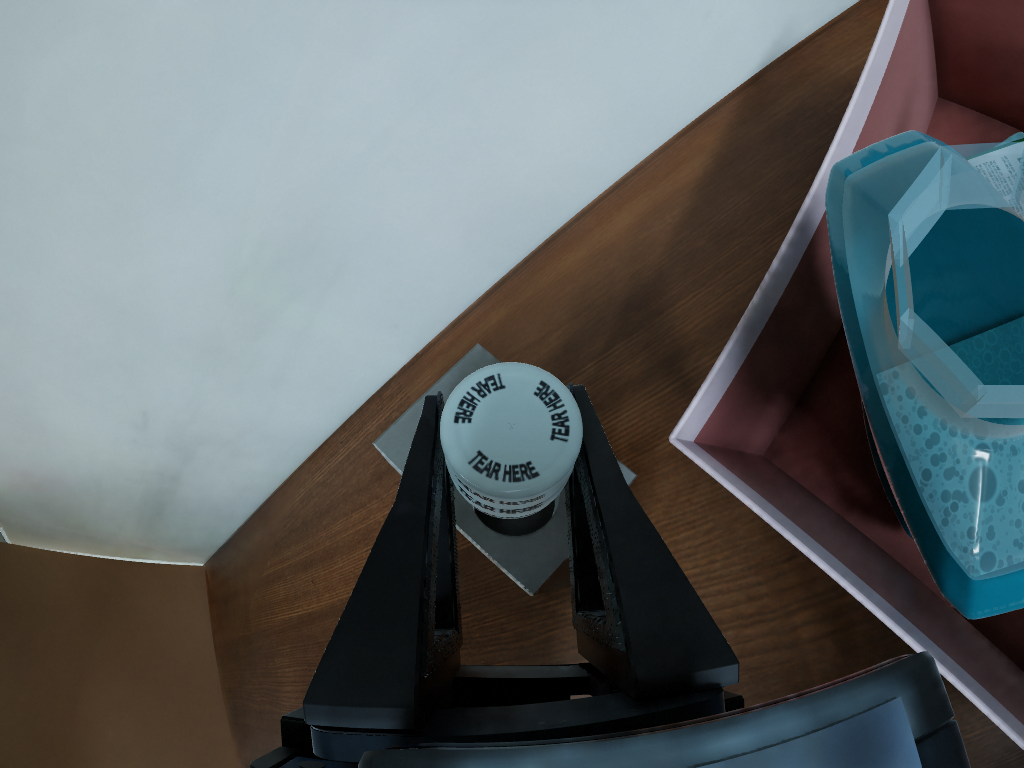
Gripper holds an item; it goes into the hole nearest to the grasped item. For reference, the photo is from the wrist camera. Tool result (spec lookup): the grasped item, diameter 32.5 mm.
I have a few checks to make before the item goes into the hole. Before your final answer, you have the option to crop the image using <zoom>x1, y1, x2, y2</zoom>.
<zoom>350, 340, 600, 590</zoom>
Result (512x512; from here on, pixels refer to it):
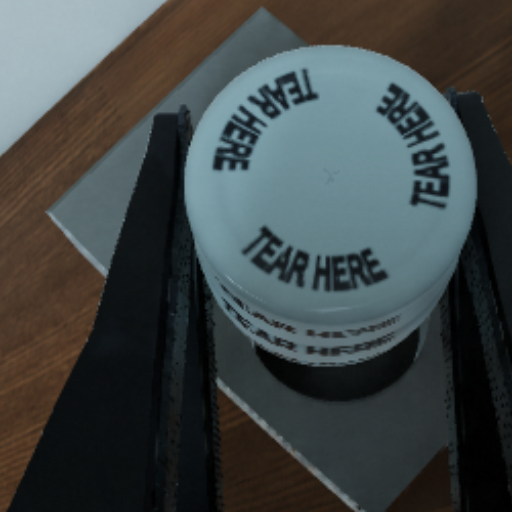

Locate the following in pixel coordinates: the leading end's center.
(326,250)

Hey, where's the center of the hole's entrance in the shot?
(337,310)

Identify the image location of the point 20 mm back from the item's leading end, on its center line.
(329,208)

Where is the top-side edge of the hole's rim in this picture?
(337,223)

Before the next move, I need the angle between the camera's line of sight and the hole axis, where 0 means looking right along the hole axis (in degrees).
12°

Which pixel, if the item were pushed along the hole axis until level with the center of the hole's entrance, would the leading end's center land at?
(325,325)

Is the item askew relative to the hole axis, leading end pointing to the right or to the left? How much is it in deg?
left, 1°

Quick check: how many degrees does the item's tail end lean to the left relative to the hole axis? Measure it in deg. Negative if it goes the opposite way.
-1

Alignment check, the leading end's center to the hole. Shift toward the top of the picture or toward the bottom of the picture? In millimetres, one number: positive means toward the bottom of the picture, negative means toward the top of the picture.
-3

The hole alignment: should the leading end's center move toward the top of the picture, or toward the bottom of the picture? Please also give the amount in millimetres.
up, 3 mm

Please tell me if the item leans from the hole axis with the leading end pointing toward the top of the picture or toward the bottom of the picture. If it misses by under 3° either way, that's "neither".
neither

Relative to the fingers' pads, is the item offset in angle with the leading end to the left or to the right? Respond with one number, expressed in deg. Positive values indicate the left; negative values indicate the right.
0
